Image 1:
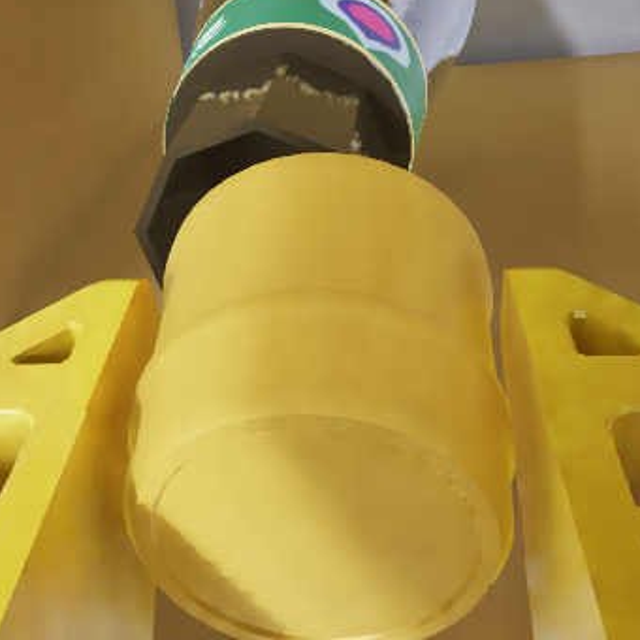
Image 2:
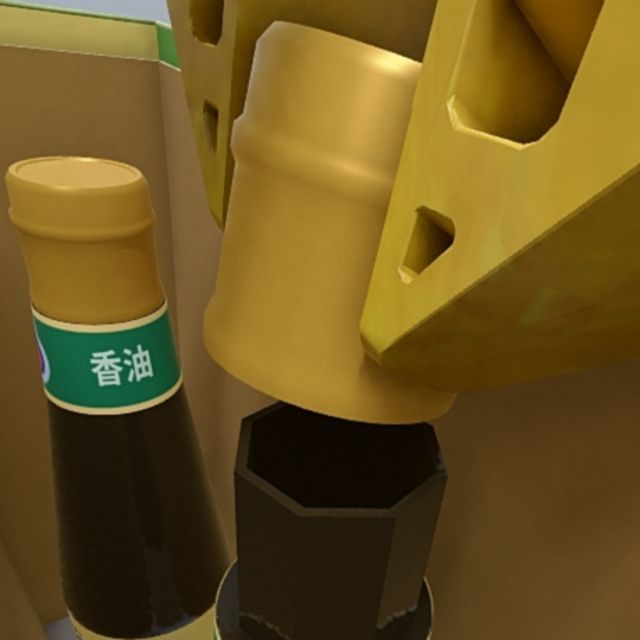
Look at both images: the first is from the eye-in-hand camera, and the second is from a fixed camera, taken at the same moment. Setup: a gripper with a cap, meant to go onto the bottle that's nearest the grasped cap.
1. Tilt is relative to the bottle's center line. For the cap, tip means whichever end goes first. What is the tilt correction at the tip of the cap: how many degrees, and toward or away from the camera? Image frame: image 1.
12° away from the camera
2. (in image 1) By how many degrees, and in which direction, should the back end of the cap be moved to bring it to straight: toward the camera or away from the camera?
12°, toward the camera
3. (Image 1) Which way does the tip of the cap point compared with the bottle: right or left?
Left
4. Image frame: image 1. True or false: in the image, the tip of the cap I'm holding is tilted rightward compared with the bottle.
False
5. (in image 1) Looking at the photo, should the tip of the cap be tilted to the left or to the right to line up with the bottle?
To the right.
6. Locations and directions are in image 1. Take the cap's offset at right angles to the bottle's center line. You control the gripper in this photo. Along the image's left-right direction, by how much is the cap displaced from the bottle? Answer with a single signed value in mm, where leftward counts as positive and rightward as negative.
-8.7 mm
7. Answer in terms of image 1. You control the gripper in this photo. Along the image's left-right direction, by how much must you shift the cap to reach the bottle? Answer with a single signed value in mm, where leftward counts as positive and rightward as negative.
+8.7 mm
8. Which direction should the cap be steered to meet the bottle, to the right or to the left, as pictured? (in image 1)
It should be steered to the left.
